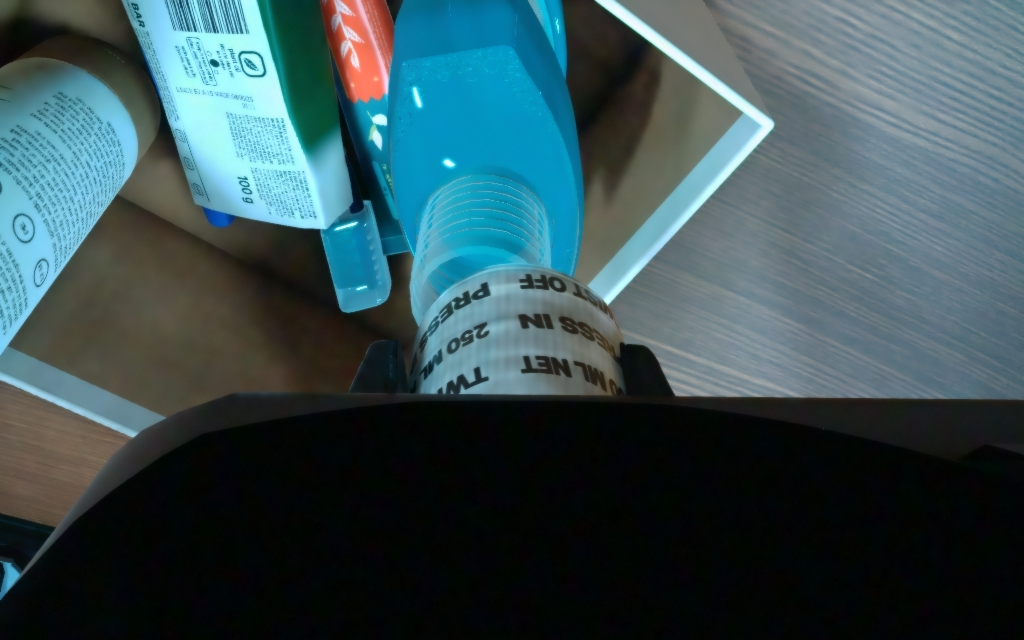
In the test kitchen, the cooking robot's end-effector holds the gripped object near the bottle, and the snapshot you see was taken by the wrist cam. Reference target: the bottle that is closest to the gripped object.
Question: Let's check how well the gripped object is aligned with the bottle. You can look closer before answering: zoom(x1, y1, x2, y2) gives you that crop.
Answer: zoom(290, 150, 710, 570)
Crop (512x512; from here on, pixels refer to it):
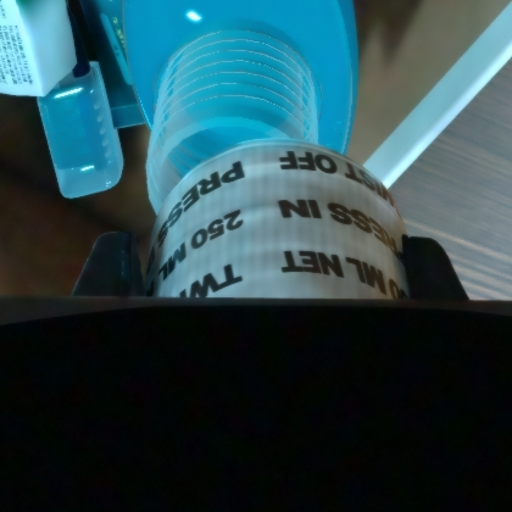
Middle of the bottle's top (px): [231, 188]
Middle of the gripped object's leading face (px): [278, 235]
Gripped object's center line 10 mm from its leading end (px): [278, 281]
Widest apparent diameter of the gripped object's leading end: 237 px
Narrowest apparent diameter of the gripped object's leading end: 193 px
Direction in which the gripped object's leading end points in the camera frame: [0.00, -0.55, 0.83]
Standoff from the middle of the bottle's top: 10.5 mm
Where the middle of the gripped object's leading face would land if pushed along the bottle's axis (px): [278, 188]
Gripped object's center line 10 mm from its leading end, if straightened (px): [277, 285]
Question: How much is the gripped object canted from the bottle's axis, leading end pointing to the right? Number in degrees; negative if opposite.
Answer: 0
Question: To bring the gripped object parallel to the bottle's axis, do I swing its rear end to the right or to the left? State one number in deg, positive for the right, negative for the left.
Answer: 0
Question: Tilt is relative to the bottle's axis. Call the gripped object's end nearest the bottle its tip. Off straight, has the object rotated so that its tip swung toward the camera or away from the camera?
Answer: Away from the camera
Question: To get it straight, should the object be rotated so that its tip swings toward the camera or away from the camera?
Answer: Toward the camera
